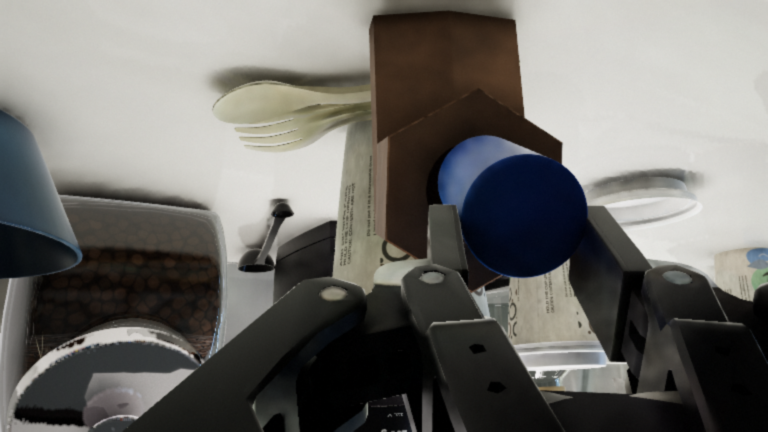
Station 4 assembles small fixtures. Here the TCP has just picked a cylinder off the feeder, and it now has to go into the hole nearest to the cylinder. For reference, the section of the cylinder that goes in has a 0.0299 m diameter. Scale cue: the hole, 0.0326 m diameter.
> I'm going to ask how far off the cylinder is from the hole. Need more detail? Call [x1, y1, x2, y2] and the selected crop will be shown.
[310, 40, 540, 270]
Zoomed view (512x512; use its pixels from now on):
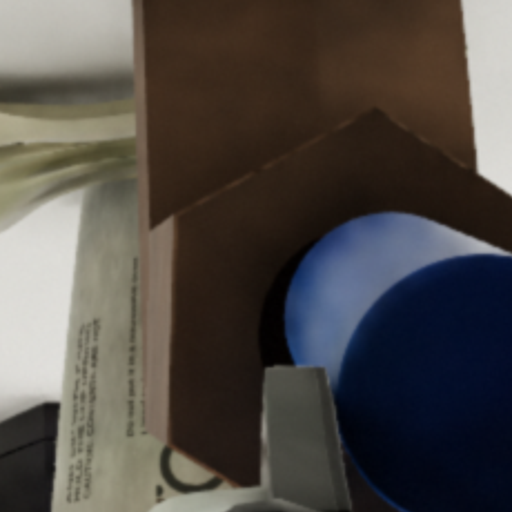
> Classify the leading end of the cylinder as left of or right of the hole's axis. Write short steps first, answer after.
Leading end at (387, 315), hole at (368, 335)
Gap along the axis ≈ 5.4 mm
Pushed straight in, it lands at (378, 316)
Its miss has a component of 10.0 px right
Scale that way ≈ 6.64 px/mm
Offset = 10.0 / 6.64 = 1.5 mm
=> right
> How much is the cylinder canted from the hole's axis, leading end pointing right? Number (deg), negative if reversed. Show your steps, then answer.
Leading end at (387, 315)
50 mm back along its center line: (457, 379)
If it were straight, that would be at (500, 310)
The difference has a component of 39.9 px left
At about 8.76 px/mm, that's 39.9 / 8.76 = 4.6 mm
Its rear end leans asin(4.6 / 50) = 5° that way, so its leading end points right
=> 5
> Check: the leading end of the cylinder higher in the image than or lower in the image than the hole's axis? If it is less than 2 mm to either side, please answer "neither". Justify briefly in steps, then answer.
Leading end at (387, 315), hole at (368, 335)
Gap along the axis ≈ 5.4 mm
Pushed straight in, it lands at (378, 316)
Its miss has a component of 19.6 px up in the image
Scale that way ≈ 6.78 px/mm
Offset = 19.6 / 6.78 = 2.9 mm
=> higher
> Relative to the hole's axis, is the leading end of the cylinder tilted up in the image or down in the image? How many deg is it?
up, 9 deg
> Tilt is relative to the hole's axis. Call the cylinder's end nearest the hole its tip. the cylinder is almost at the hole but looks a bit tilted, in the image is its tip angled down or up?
its tip is angled up.
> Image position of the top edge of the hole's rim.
(368, 224)
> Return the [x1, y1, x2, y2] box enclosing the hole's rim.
[258, 225, 475, 445]
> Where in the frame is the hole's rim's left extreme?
(258, 336)
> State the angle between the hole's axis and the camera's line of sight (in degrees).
14 deg
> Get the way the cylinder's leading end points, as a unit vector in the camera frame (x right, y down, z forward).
[-0.01, -0.19, 0.98]
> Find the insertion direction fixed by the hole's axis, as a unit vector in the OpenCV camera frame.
[-0.10, -0.04, 0.99]
